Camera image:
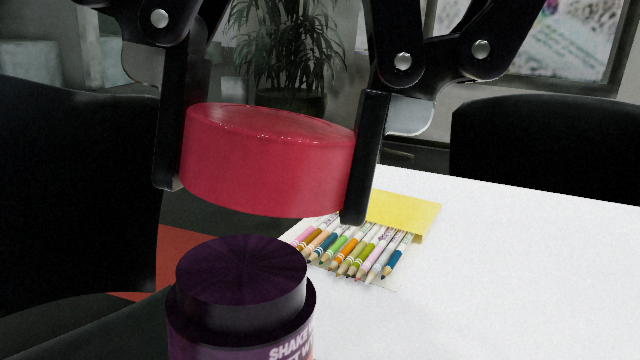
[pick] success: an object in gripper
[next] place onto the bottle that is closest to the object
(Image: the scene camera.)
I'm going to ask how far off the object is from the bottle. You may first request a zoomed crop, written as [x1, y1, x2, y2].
[120, 60, 420, 360]
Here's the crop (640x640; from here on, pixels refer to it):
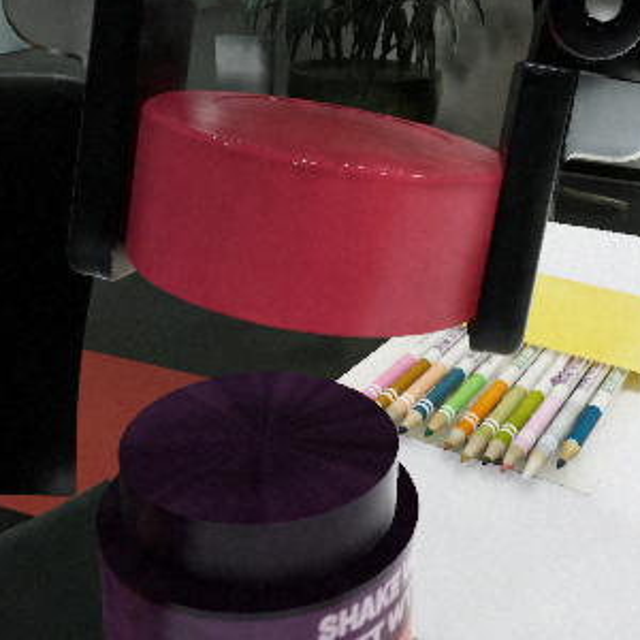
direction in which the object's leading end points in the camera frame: [-0.19, 0.94, 0.27]
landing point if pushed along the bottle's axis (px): (307, 447)

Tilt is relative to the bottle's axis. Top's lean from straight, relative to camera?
4° away from the camera.

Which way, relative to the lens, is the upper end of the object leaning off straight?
Away from the lens
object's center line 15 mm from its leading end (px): (327, 164)
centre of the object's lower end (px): (310, 268)

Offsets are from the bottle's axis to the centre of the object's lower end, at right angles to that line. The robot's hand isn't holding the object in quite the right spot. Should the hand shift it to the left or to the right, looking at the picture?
It should shift it to the left.

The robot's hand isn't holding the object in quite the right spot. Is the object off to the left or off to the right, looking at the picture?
It's off to the right.

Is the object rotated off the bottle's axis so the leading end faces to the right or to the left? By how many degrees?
8° left
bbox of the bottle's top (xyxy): [120, 371, 398, 523]
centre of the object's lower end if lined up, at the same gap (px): (261, 260)
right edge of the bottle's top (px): (399, 434)
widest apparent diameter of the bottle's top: 279 px
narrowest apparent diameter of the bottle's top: 150 px

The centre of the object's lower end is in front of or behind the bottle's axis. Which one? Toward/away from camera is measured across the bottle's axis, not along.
in front
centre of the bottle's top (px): (262, 437)
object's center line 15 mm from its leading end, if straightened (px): (311, 164)
